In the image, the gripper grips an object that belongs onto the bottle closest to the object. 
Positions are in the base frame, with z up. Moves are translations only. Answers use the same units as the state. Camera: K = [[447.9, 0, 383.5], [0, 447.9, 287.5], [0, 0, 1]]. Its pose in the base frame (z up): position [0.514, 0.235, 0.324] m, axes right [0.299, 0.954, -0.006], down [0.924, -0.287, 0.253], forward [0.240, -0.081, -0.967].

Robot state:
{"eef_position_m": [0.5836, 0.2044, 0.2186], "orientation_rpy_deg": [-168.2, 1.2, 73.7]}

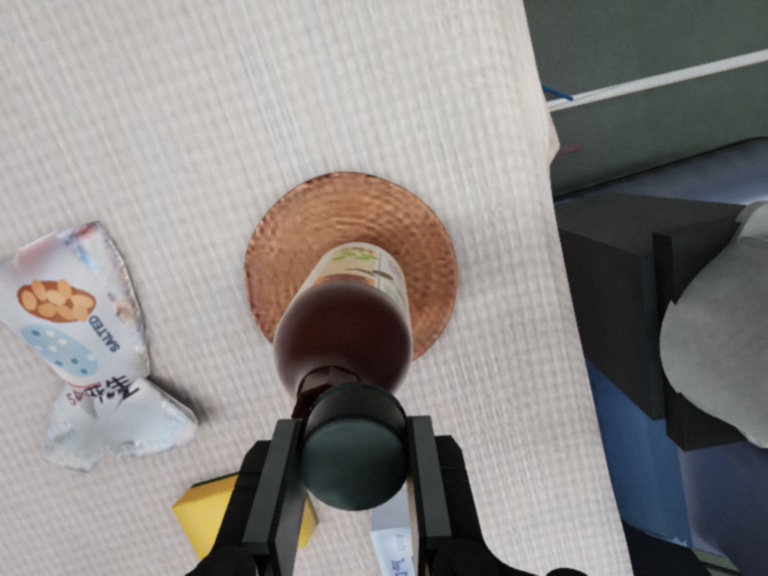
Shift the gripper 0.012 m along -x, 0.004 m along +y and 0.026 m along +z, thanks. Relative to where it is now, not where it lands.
[-0.0120, 0.0040, 0.0260]
